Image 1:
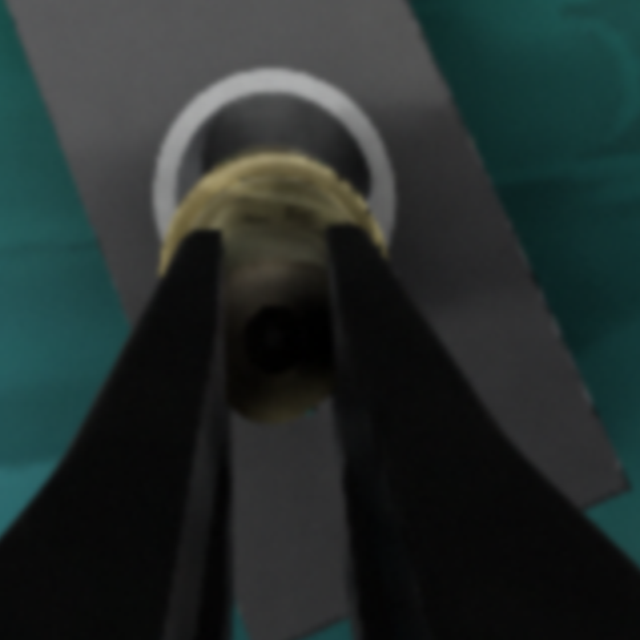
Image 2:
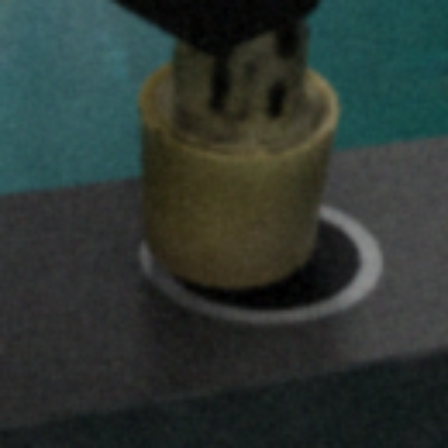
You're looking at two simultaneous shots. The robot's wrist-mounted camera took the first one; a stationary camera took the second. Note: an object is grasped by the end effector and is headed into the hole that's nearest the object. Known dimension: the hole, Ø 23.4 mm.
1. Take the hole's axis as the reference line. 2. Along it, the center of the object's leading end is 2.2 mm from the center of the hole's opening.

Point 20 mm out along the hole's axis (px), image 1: (257, 231)
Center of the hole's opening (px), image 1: (273, 195)
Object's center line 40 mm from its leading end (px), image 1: (277, 334)
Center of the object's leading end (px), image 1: (272, 236)
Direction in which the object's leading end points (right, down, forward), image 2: [-0.14, 0.82, 0.55]
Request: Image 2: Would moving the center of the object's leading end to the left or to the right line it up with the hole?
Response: Right
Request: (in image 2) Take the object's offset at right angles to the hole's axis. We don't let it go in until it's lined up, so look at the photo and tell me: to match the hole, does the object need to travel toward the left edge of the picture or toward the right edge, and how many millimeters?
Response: Toward the right edge, 4.0 mm
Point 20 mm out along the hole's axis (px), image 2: (273, 108)
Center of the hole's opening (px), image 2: (262, 255)
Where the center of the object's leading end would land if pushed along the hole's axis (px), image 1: (274, 232)
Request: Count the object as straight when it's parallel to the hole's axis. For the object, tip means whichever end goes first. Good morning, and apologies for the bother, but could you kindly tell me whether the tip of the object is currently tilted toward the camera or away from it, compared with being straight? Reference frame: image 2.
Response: Away
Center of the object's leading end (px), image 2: (229, 237)
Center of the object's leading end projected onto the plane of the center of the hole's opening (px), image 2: (228, 253)
